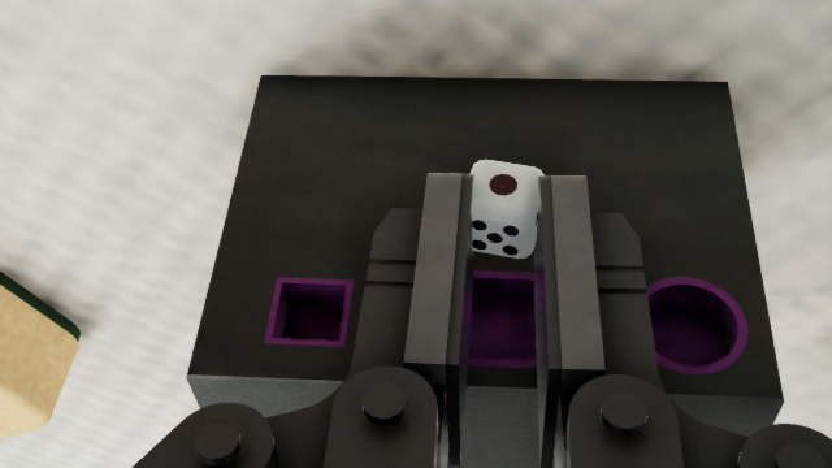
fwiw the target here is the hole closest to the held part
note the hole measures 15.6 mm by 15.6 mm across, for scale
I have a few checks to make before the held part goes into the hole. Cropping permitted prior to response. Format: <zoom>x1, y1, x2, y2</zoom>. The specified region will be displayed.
<zoom>340, 140, 660, 460</zoom>
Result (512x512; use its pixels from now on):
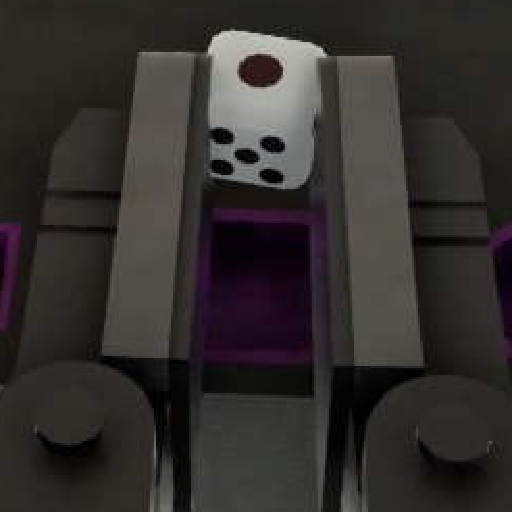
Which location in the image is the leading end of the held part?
[258, 147]
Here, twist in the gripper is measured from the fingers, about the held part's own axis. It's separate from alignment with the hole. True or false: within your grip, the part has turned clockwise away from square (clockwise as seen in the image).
True
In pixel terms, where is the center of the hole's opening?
[248, 283]
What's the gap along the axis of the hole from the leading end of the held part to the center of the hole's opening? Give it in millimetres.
15.6 mm
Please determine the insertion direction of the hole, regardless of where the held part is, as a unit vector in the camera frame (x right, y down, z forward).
[0.05, 0.62, 0.78]
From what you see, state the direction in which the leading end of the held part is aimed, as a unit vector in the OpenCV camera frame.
[0.05, 0.61, 0.79]
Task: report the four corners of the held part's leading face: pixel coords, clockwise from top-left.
[215, 95], [324, 113], [303, 201], [190, 181]
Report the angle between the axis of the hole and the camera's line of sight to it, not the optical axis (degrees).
33.6 degrees
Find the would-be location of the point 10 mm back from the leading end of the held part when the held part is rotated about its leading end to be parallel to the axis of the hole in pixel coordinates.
[260, 79]
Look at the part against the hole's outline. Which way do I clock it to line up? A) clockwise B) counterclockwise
B
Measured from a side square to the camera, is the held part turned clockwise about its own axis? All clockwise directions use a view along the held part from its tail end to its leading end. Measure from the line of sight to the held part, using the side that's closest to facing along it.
Yes
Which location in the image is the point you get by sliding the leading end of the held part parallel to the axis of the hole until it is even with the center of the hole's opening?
[255, 240]
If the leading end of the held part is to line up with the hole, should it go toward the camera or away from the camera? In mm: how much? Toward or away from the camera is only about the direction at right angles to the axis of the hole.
Toward, 5.4 mm
